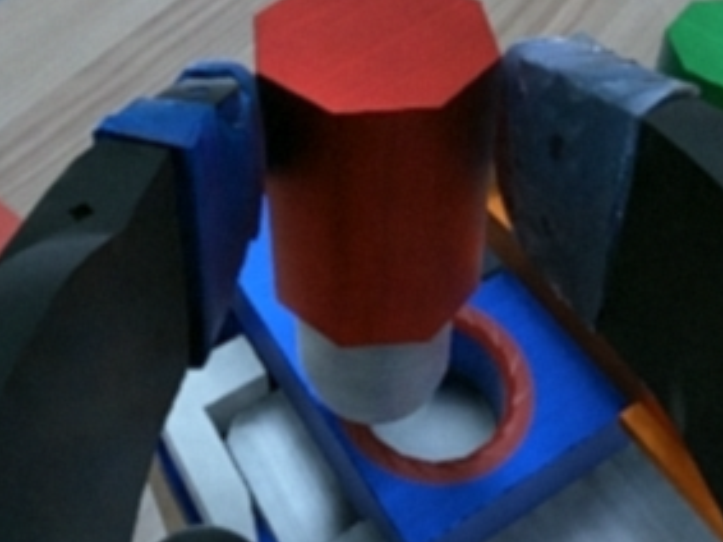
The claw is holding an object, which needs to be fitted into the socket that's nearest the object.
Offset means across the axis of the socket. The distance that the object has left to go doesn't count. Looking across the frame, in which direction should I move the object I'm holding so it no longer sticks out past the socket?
To the right.
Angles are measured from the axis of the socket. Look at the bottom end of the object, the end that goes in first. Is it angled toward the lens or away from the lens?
toward
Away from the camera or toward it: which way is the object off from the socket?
toward
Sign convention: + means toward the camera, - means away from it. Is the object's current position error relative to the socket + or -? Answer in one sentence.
The error is +.
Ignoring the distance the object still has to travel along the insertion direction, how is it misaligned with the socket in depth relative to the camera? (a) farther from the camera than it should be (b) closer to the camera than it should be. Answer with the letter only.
b
